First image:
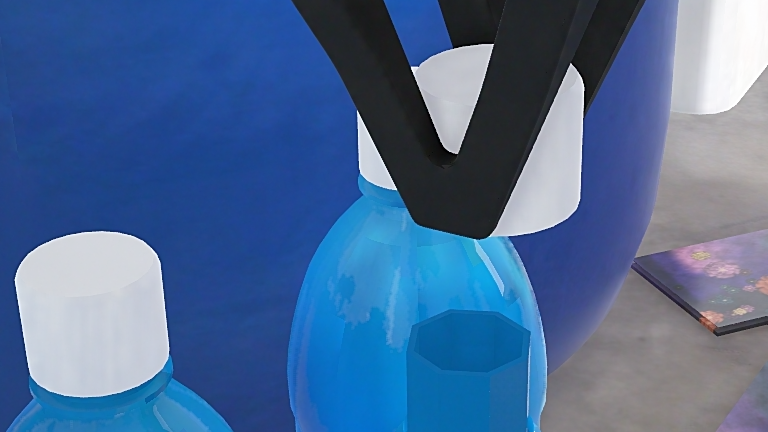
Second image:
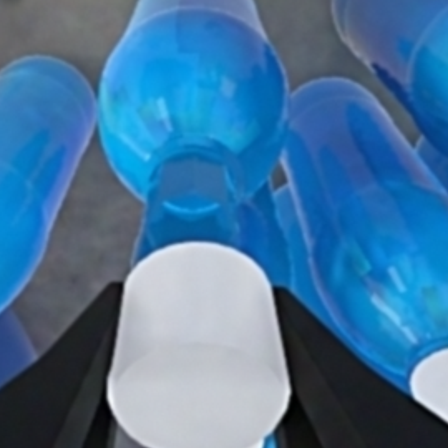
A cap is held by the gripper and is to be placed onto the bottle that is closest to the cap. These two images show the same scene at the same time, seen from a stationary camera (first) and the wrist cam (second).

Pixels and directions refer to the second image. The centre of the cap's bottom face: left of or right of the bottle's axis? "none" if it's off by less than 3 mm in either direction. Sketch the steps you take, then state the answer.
Leading end at [197, 303], bottle at [190, 230]
Gap along the axis ≈ 34.1 mm
Pushed straight on, it lands at [197, 211]
Its miss has a component of 6.5 px right
Scale that way ≈ 3.81 px/mm
Offset = 6.5 / 3.81 = 1.7 mm
=> none
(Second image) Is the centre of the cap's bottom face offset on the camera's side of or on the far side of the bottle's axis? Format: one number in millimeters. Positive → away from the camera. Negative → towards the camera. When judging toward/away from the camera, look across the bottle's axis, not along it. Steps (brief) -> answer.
The second image: leading end at [197, 303], bottle at [190, 230]
The first image: leading end at [495, 195], bottle at [469, 341]
Let g be the gap along the axis, d the offset away from the second image's camera, and s the offset to the right in the second image
s ≈ 1.7 mm
In the second image it looks 14.8 mm out along the axis: 0.57 g + 0.82 d - 0.01 s = 14.8
In the first image it looks 26.7 mm out along the axis: 0.84 g + 0.22 d - 0.49 s = 26.7
Solving: g = 34.3 mm, d = -5.8 mm
=> -5.8
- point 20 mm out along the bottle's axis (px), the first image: [469, 252]
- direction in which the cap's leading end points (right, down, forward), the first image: [0.03, 0.88, 0.47]
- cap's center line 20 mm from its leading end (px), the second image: [198, 384]
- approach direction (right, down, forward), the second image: [0.02, -0.46, 0.89]
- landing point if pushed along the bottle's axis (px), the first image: [492, 352]
